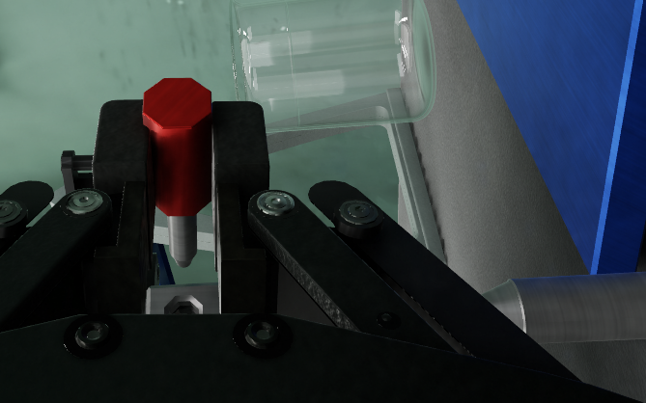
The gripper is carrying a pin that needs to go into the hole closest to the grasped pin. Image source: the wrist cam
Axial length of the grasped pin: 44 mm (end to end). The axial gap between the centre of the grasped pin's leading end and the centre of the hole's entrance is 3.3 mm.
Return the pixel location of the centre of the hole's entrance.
[183, 314]
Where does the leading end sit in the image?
[183, 261]
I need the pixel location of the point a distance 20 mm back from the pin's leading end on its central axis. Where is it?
[181, 197]
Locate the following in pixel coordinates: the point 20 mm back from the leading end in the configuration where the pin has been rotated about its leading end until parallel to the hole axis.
[166, 211]
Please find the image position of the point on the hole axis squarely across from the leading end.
[180, 307]
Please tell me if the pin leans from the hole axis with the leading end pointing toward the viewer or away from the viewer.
Toward
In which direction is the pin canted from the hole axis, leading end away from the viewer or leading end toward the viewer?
Toward
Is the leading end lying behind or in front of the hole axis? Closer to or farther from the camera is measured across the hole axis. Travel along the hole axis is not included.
Behind
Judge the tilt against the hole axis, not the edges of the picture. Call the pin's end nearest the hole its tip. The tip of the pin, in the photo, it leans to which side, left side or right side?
left
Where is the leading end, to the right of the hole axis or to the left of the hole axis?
Right
